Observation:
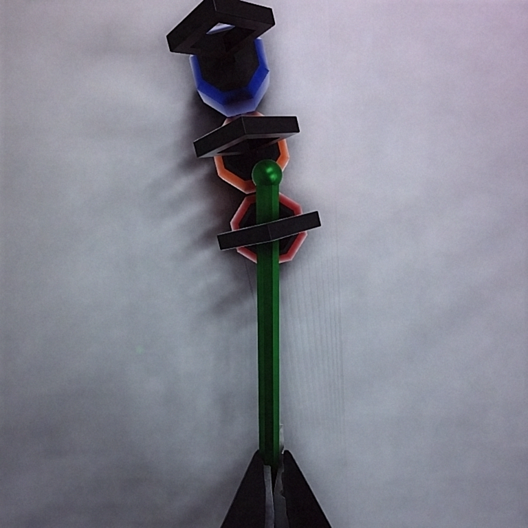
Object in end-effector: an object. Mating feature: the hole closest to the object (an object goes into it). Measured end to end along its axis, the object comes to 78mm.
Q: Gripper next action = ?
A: Tilt the object's tail end 13° to the right and 5° toward the viewer, pivoting on its leading end. Shift the object 0.26 cm to the left and 0.27 cm away from the viewer. Then slide it straight in.
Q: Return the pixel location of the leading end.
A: [267, 159]
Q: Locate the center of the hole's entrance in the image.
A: [248, 145]
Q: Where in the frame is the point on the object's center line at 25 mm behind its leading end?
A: [268, 298]
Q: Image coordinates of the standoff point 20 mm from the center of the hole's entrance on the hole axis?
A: [274, 253]
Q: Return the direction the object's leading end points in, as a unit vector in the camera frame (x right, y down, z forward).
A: [-0.01, -0.98, -0.19]
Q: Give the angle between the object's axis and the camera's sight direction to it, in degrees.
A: 87
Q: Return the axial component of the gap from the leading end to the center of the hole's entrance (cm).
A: 0.36
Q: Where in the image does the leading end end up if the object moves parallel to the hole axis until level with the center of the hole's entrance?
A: [262, 138]
